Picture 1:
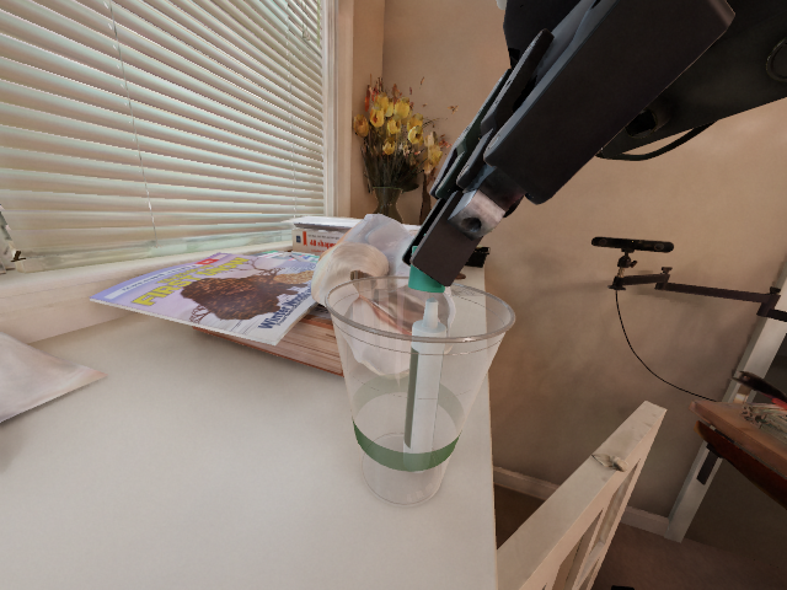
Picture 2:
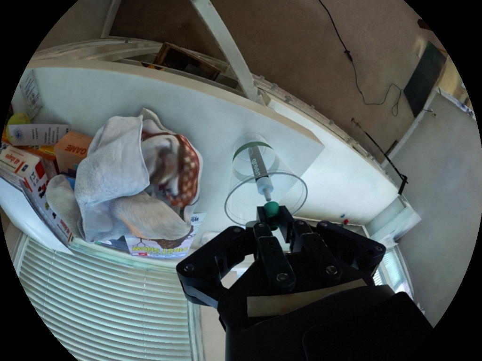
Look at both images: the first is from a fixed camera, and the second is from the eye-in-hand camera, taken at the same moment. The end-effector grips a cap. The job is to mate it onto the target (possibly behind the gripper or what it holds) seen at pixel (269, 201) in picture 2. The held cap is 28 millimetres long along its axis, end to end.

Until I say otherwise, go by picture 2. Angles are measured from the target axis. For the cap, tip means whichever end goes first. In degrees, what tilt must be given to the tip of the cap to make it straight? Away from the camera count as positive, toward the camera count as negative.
-8°
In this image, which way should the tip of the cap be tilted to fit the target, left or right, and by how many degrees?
Left, 7 degrees
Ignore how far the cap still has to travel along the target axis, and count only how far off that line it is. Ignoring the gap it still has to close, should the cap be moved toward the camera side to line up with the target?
Yes
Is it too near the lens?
No
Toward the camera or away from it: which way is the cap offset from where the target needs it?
Away
